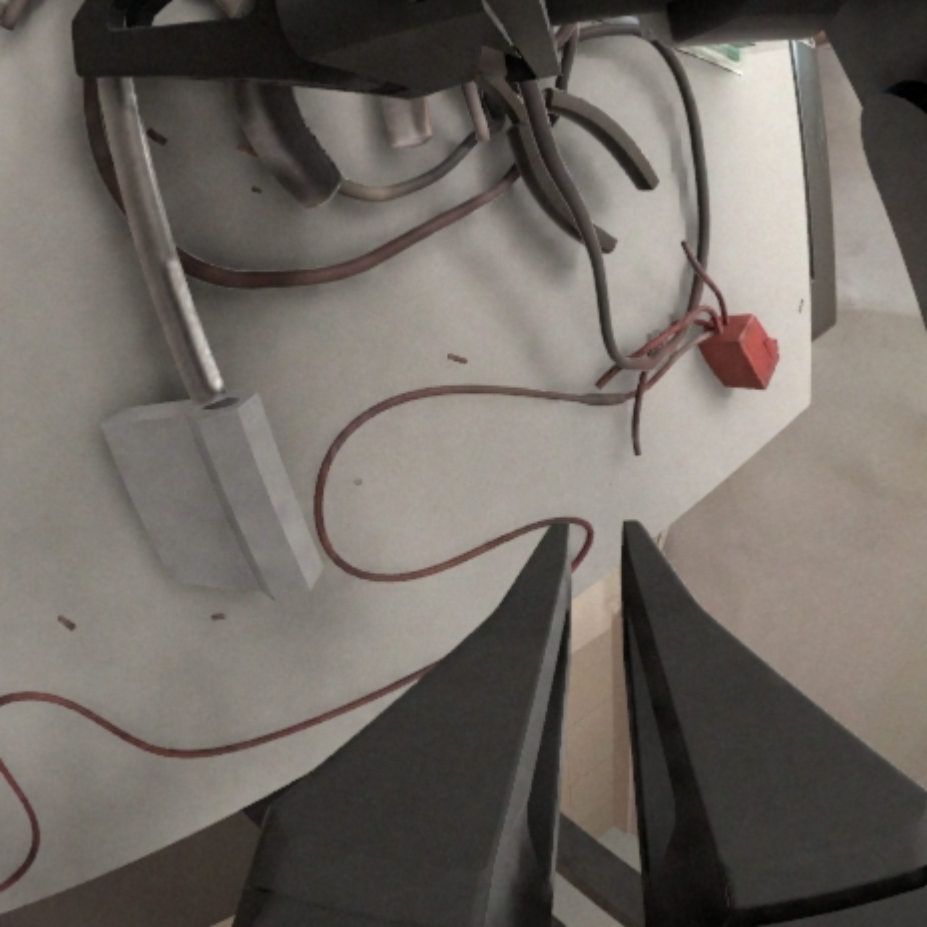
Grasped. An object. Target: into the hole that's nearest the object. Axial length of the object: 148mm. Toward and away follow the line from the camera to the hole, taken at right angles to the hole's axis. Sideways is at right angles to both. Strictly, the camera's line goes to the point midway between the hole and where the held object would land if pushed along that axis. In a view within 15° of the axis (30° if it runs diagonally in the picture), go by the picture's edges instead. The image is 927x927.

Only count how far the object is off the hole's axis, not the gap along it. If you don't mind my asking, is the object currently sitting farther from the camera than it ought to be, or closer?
closer

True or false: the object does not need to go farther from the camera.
False

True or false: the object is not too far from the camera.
True

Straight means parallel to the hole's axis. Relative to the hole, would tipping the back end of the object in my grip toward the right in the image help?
Yes

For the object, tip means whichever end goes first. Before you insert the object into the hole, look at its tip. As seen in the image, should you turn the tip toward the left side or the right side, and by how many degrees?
The left side, 4 degrees

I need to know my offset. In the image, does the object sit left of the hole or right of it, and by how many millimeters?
Left of it, 2 mm

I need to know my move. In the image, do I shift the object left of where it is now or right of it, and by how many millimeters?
Right of it, 2 mm

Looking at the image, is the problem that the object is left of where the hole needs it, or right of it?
It's left of it.
